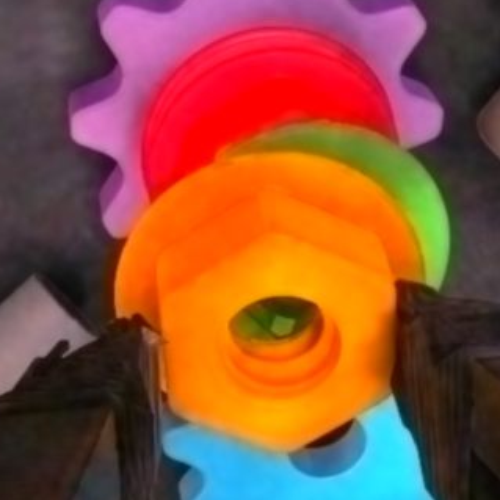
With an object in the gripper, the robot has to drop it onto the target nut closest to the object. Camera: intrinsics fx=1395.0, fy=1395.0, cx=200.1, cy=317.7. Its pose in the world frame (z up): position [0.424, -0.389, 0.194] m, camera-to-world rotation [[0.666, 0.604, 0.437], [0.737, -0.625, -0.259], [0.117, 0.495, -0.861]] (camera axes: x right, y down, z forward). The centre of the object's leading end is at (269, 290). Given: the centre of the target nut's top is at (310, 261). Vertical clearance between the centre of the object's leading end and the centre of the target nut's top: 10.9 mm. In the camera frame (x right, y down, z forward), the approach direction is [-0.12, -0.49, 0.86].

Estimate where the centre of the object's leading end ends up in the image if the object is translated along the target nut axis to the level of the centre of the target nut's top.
(255, 245)
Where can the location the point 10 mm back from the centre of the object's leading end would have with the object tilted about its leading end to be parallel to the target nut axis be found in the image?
(285, 335)
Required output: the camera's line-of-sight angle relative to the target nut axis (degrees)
29.7
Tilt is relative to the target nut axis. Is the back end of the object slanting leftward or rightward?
It slants leftward.
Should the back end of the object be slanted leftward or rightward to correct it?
It should be slanted rightward.
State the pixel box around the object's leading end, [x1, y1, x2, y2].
[114, 147, 423, 416]
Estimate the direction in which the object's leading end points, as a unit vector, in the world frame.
[0.03, 0.07, -1.00]
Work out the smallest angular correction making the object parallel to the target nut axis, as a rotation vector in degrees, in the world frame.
[-4, 2, 0]
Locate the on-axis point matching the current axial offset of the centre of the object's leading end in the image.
(327, 306)
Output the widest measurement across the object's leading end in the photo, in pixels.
310
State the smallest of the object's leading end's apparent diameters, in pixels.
266
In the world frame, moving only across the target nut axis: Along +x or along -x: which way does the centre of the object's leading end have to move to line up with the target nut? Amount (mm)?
6 mm +x
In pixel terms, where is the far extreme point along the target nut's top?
(350, 375)
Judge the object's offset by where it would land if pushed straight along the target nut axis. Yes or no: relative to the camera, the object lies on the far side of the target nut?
No
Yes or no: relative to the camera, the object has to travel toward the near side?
No
